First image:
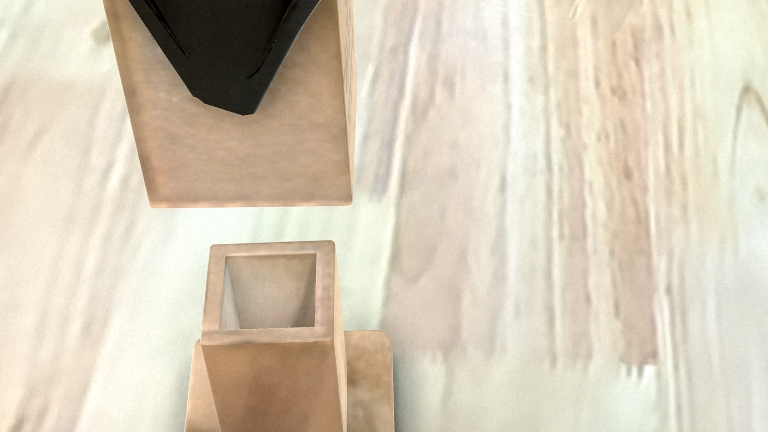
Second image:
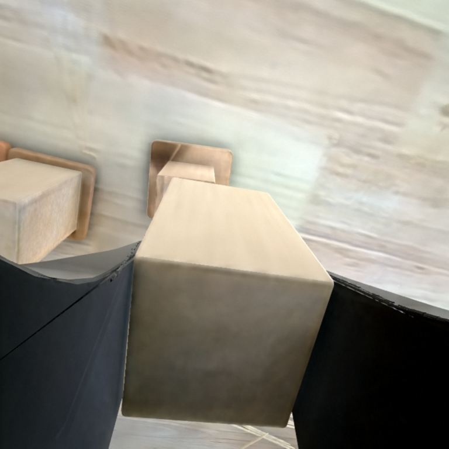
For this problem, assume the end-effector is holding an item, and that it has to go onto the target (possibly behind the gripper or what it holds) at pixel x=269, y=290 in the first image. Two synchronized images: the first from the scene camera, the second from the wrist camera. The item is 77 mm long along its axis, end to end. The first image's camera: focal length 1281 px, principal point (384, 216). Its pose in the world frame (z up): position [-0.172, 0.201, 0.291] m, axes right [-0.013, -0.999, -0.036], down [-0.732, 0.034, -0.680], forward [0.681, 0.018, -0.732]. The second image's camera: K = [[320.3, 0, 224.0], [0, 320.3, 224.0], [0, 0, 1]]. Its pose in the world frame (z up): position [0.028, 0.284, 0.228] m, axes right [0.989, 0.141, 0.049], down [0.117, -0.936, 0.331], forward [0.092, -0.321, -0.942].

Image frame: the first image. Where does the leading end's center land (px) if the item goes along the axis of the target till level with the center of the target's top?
(273, 239)

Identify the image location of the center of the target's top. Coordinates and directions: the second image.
(183, 206)

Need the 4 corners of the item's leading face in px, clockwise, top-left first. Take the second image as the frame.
(171, 176), (269, 191), (250, 279), (161, 268)

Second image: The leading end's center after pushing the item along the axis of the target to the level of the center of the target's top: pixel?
(212, 210)

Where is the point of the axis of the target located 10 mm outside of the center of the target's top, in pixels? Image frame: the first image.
(264, 262)

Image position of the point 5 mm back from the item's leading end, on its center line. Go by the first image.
(256, 124)

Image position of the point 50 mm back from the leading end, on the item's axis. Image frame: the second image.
(217, 290)

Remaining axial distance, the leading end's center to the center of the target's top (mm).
34 mm

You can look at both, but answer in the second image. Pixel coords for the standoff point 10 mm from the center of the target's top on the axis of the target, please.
(182, 211)

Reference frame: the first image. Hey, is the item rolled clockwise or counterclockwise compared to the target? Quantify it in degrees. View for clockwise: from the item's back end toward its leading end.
Clockwise, 1.4°

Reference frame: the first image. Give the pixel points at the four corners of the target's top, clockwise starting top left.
(208, 242), (336, 237), (334, 341), (197, 346)

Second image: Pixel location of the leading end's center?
(213, 231)

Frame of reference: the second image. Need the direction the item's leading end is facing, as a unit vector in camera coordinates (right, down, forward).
[-0.05, -0.34, 0.94]

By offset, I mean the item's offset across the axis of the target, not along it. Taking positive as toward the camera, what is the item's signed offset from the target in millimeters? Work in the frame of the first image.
-16 mm

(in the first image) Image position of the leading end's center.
(258, 140)

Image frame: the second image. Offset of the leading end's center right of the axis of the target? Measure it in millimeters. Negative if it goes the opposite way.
+16
